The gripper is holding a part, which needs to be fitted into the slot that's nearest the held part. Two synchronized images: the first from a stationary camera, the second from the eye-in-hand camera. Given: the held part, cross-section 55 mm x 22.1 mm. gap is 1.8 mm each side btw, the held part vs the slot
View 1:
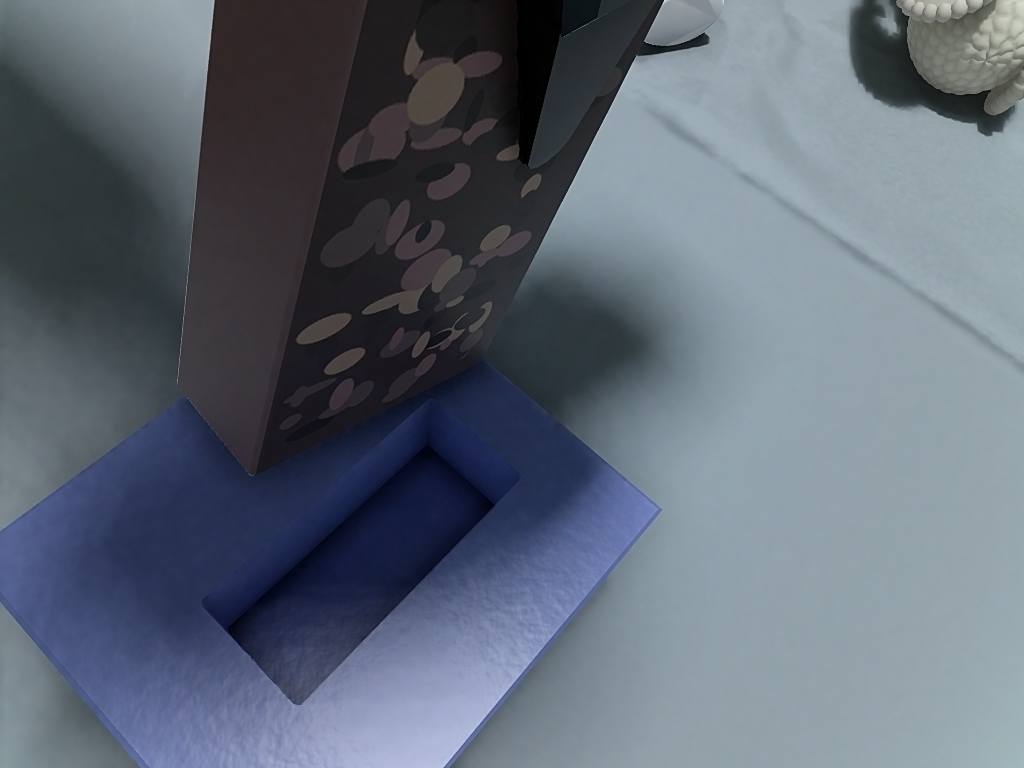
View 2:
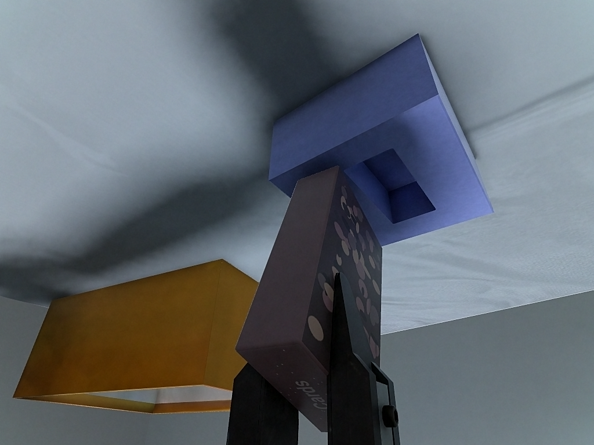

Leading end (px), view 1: (344, 373)
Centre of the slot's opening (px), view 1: (372, 534)
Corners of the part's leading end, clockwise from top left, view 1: (174, 385), (414, 294), (482, 363), (250, 480)
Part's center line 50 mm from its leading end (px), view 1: (419, 146)
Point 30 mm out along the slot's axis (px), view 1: (367, 475)
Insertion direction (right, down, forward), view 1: [-0.14, 0.48, 0.87]
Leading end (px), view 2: (342, 215)
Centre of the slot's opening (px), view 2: (393, 191)
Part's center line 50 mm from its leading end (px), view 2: (328, 294)
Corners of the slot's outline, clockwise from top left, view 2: (342, 170), (392, 147), (436, 209), (393, 224)
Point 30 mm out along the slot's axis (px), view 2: (401, 241)
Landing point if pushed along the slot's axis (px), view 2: (340, 192)
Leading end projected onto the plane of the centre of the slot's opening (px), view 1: (348, 408)
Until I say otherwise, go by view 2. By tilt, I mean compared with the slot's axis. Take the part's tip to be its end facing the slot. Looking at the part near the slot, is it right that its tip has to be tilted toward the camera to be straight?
Yes
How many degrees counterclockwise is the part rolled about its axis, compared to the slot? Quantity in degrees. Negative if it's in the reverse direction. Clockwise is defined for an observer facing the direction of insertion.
-6
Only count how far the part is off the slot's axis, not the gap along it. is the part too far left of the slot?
yes
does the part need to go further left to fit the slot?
no
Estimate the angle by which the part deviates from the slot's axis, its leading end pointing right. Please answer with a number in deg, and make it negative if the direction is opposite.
6
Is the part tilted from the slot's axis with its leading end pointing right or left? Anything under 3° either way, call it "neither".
Right
